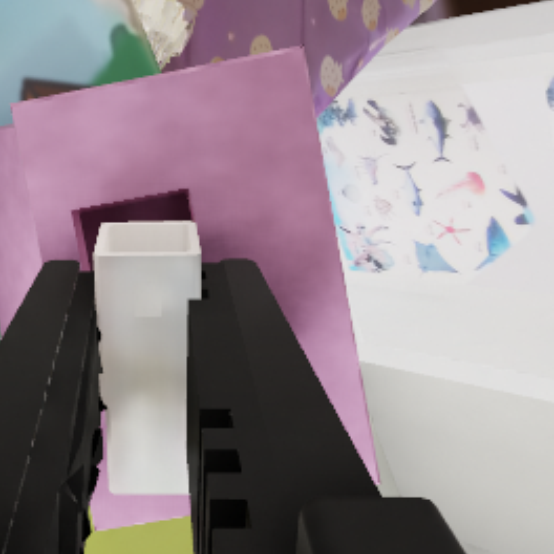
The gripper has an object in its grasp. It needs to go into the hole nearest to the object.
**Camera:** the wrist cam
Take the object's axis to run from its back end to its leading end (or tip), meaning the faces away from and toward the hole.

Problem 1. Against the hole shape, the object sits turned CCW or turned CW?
CW
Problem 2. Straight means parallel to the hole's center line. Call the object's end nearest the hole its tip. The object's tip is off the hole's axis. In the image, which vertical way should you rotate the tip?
Down
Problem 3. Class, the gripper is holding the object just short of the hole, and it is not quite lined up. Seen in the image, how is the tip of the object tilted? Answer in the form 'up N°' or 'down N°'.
up 15°
